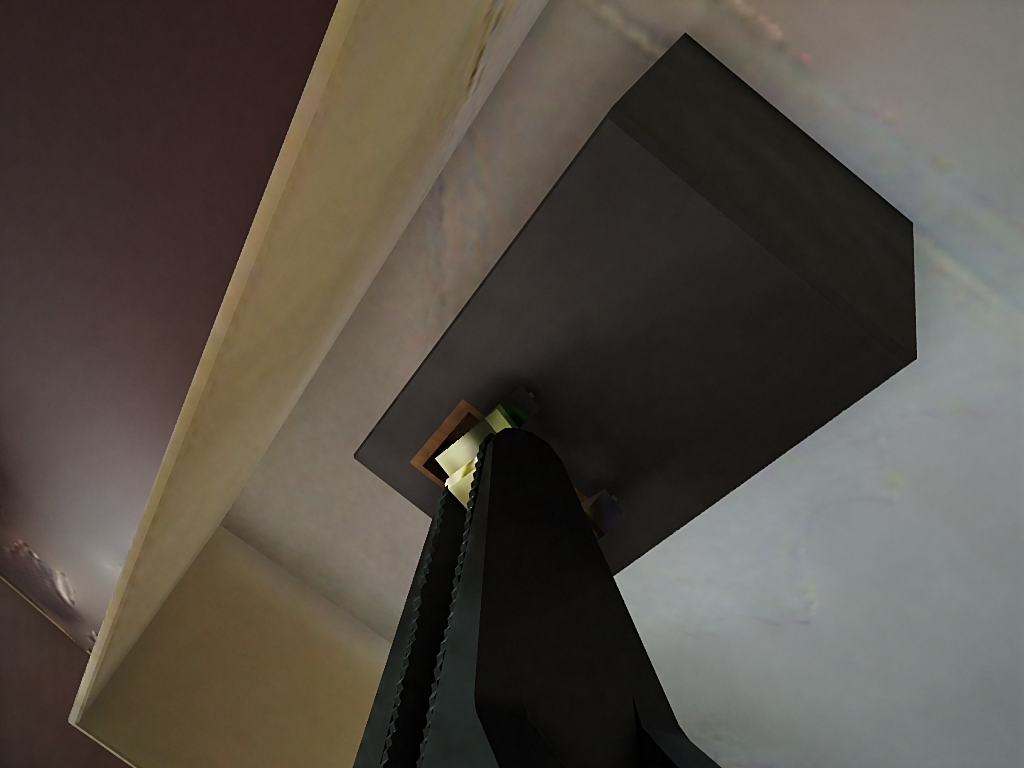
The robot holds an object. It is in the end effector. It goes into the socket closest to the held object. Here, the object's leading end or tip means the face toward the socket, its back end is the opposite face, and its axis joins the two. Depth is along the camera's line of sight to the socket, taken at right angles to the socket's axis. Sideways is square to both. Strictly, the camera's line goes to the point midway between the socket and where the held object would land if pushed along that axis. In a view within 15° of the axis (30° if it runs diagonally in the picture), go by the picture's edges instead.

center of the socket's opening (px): [504, 487]
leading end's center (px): [549, 462]
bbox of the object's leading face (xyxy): [485, 391, 617, 529]
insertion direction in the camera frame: [0.36, -0.53, 0.76]
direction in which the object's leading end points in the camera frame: [0.51, -0.39, 0.77]
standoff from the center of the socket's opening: 1.6 mm
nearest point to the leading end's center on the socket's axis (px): [499, 495]
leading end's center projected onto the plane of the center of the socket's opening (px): [553, 453]

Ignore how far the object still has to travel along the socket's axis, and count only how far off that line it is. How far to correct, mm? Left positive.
2.9 mm

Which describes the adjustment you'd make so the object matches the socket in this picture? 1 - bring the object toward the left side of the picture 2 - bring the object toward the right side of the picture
1

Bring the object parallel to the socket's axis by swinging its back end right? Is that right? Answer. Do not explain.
yes

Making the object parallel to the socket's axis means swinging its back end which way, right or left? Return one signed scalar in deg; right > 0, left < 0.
+11

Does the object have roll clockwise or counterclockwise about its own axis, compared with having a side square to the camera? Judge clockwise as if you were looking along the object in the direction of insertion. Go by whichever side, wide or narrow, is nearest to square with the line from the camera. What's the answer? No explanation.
clockwise

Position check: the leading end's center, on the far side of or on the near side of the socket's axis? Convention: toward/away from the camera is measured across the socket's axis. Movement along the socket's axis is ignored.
near side

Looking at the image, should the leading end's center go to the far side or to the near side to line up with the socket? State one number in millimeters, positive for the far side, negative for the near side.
+8.4

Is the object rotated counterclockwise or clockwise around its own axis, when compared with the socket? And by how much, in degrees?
7 degrees clockwise

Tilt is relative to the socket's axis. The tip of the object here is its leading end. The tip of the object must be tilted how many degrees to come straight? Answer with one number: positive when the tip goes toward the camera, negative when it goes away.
+3°

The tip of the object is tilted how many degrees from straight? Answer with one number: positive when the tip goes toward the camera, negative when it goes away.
-3°
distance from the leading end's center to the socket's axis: 8.9 mm
